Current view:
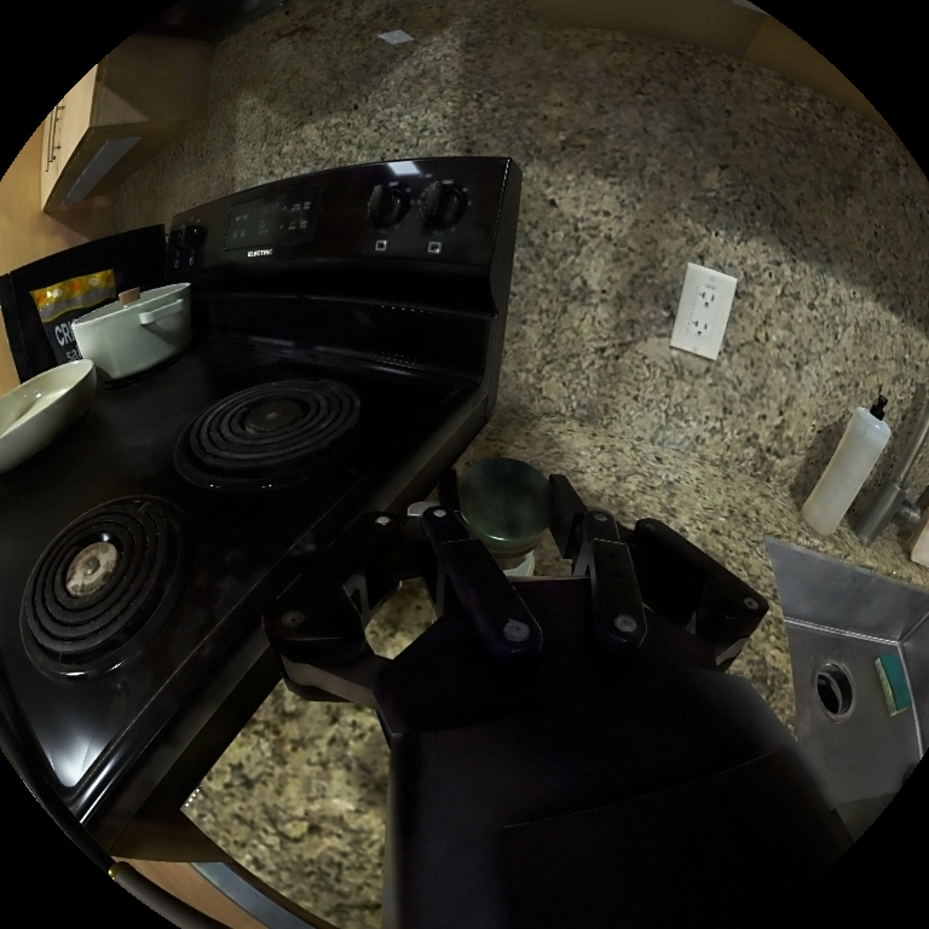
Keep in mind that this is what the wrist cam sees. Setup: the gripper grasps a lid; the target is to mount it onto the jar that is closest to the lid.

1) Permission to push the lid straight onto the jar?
Not yet. Tilt the lid's tail end 4° to the left and 14° away from the viewer, pivoting on its bottom. Then guide it straight on.

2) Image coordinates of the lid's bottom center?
[500, 515]

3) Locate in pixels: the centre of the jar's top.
[494, 542]

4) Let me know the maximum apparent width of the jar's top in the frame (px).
79 px

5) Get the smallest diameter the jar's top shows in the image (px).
57 px

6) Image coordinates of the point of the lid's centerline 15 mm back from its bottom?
[506, 496]

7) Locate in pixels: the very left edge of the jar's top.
[455, 534]

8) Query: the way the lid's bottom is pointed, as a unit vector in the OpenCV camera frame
[-0.09, 0.65, 0.76]

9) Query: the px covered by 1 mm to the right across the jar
2.1

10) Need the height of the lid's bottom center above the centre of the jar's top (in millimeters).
17.8 mm

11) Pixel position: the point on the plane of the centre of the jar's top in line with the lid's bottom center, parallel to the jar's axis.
[495, 542]

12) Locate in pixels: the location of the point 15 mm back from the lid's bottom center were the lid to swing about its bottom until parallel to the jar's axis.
[505, 490]
